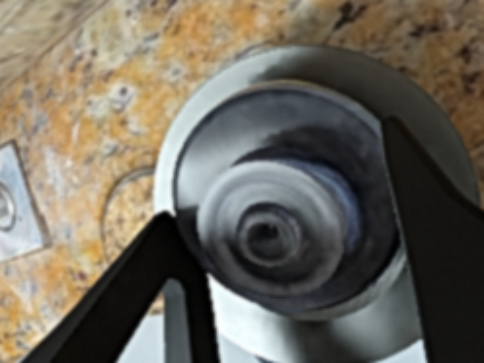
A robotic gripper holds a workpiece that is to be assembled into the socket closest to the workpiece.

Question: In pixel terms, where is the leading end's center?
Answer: (289, 199)
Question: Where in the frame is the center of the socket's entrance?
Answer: (301, 222)
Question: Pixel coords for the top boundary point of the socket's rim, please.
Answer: (301, 111)
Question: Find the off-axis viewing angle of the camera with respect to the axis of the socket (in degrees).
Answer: 22
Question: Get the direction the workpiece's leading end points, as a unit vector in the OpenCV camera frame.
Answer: [0.24, -0.19, 0.95]
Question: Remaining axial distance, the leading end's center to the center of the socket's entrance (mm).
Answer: 7.9 mm
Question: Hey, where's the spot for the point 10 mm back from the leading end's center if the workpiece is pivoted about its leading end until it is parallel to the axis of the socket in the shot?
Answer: (273, 211)
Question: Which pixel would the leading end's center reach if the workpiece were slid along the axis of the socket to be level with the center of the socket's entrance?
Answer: (299, 192)
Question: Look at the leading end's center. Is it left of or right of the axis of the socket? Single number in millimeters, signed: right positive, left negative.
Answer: -0.3
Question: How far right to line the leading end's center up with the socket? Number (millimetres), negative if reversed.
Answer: 0.3
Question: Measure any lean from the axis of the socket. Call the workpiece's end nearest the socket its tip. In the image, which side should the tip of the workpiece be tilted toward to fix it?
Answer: Right
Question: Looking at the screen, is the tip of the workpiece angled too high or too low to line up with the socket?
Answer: Too high
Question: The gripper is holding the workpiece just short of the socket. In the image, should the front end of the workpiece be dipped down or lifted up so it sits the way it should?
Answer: down
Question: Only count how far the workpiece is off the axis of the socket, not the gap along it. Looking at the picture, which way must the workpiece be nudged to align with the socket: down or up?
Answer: Down
